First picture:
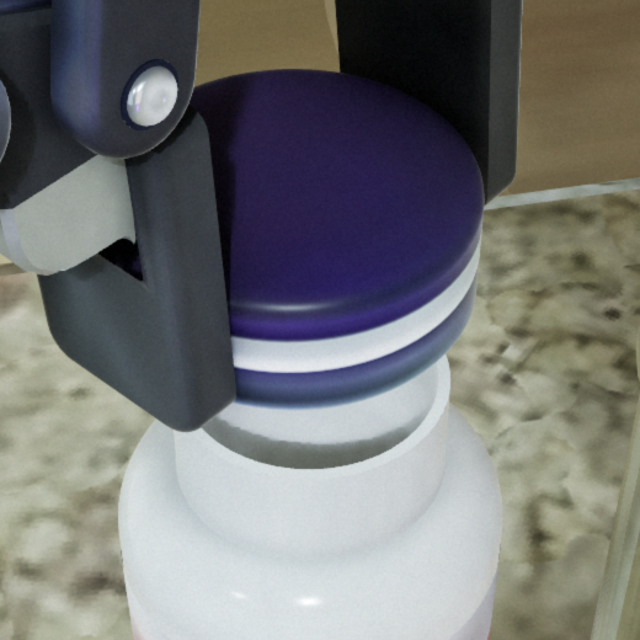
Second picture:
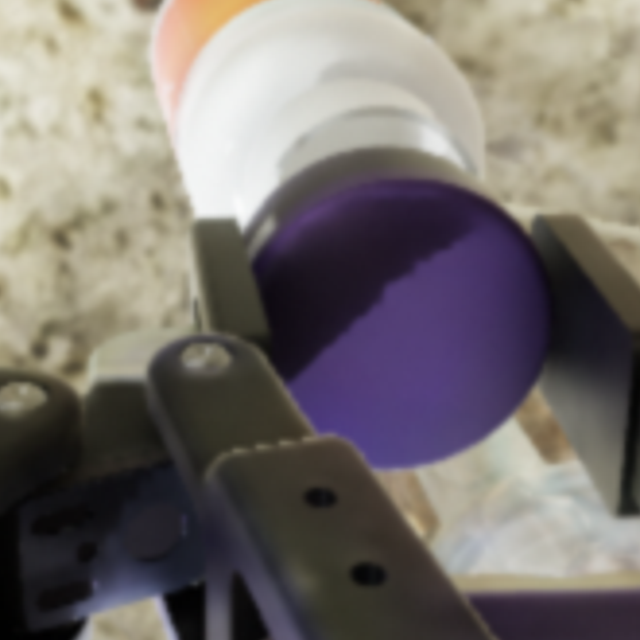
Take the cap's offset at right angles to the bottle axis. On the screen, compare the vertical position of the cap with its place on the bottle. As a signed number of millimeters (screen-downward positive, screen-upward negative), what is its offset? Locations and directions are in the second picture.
+2.3 mm
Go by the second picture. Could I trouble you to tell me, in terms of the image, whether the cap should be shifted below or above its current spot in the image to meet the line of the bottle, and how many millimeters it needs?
Above, 2.3 mm
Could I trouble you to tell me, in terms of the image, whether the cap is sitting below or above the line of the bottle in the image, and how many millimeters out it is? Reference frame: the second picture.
Below, 2.3 mm
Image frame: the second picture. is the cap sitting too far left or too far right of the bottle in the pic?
too far left
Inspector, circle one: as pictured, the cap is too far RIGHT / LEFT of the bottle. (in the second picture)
Left
